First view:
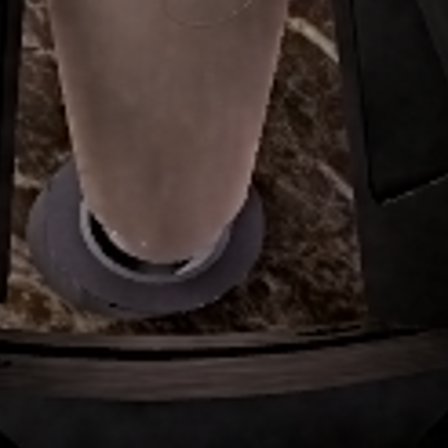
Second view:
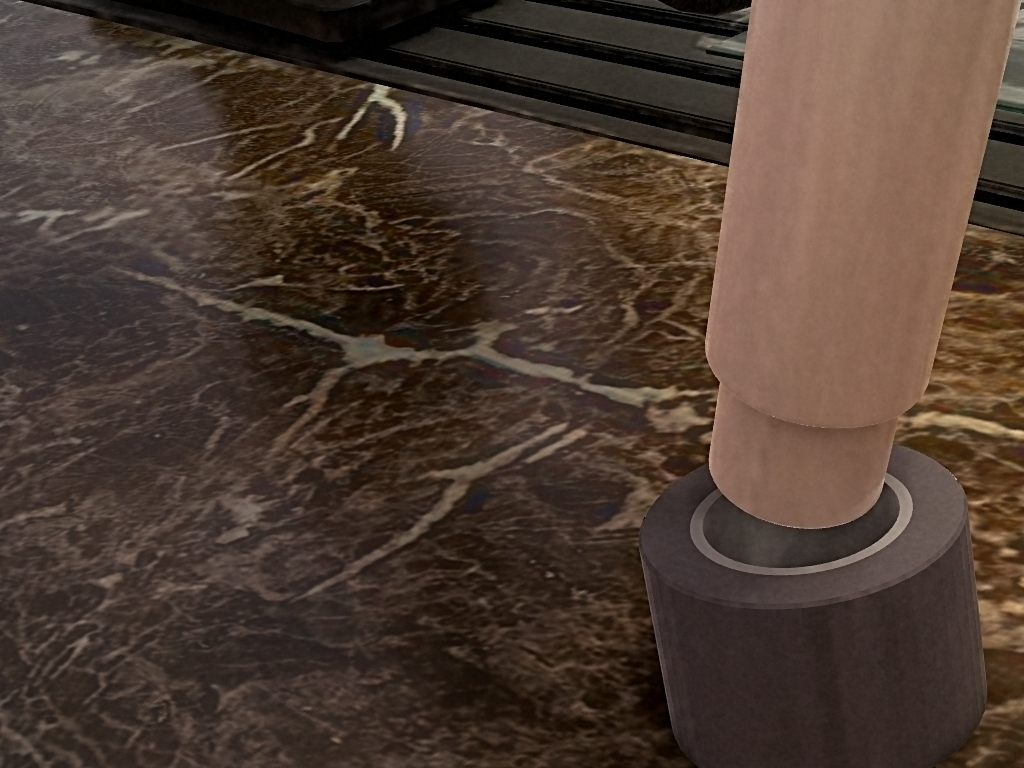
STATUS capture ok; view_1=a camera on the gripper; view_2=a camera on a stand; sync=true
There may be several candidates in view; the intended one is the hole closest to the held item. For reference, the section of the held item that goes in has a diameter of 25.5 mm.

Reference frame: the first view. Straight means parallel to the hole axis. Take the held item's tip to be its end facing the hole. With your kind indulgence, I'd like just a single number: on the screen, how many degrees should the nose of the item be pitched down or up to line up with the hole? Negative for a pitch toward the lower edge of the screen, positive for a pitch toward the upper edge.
+12°
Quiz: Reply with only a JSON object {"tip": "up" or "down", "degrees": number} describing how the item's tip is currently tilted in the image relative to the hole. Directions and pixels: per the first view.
{"tip": "down", "degrees": 12}
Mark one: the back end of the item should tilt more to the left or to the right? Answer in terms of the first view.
right
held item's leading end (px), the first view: (163, 215)
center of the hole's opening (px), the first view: (156, 219)
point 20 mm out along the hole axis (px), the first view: (179, 205)
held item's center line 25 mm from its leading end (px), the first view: (164, 172)
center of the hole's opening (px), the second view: (800, 515)
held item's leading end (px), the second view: (794, 476)
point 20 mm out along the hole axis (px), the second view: (782, 394)
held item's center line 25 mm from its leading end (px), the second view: (821, 335)
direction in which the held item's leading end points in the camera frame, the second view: [-0.07, 0.81, 0.59]
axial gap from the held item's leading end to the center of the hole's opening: 6.4 mm
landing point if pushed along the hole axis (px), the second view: (799, 514)
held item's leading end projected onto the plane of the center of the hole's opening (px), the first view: (156, 219)
